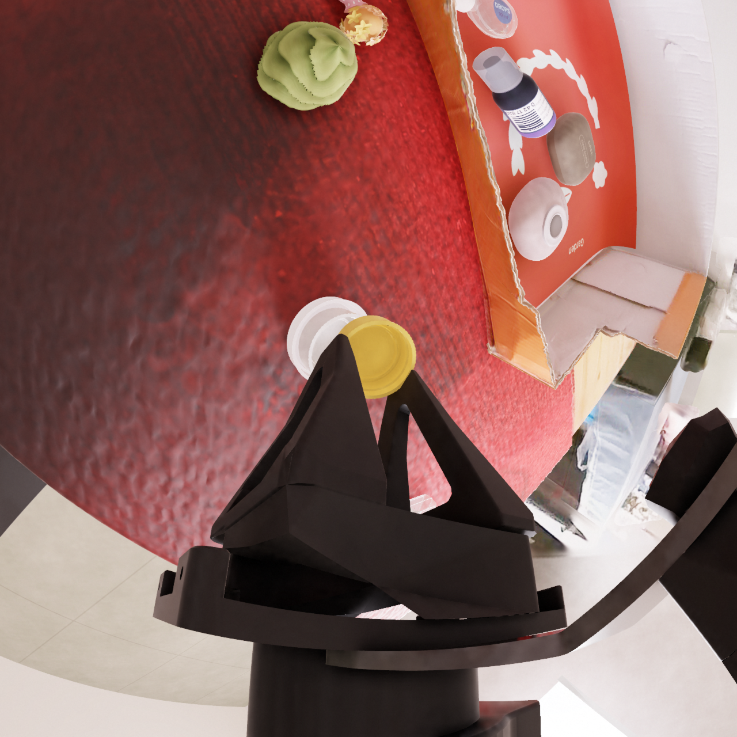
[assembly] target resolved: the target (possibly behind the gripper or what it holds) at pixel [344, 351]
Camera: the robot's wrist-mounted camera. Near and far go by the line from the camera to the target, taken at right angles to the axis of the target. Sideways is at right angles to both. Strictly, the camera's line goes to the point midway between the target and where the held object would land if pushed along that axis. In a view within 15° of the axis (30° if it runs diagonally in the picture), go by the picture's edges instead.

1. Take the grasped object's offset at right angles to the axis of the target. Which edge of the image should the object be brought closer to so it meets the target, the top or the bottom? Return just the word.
bottom
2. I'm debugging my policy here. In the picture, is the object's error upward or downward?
Upward
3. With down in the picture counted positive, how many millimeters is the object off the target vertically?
-6.3 mm
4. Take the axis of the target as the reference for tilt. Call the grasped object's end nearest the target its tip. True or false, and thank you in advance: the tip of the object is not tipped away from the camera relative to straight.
False
